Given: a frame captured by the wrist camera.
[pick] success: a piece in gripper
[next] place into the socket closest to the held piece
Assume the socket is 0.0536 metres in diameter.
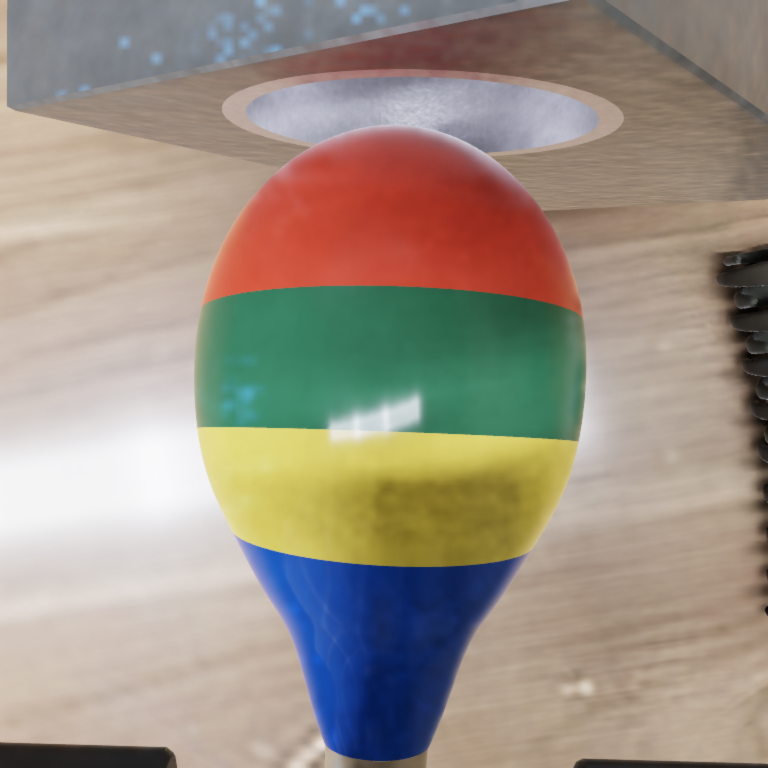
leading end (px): (399, 131)

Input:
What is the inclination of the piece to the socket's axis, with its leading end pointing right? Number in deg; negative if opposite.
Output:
0.3
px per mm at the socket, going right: 6.5
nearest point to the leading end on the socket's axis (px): (420, 137)

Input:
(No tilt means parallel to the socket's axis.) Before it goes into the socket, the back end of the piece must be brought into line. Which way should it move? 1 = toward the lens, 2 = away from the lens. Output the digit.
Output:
2

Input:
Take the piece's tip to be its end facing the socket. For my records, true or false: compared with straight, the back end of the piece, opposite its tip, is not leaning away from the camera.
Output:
True
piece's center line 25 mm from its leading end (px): (392, 297)
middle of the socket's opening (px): (421, 122)
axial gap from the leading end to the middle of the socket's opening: 2.3 mm
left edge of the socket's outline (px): (247, 117)
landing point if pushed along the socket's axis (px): (399, 116)

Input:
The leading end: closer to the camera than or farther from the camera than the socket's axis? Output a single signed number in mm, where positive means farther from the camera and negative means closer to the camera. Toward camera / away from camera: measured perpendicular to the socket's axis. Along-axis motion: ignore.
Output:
-4.2

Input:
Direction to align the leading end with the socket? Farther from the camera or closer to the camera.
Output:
farther
